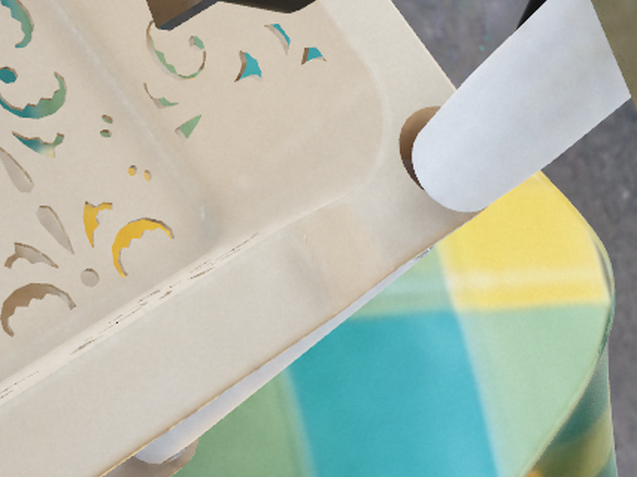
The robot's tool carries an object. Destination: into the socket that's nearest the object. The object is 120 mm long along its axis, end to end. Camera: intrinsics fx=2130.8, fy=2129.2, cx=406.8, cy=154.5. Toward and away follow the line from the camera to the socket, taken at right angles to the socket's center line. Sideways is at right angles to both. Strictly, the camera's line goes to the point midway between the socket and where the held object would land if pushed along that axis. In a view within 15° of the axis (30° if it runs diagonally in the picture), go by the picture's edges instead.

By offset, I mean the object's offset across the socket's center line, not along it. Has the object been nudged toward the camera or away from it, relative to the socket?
Toward it
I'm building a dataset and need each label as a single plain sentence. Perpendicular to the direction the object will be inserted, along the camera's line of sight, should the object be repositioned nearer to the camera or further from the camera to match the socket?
It should be repositioned further from the camera.
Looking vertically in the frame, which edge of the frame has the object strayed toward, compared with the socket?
The bottom edge
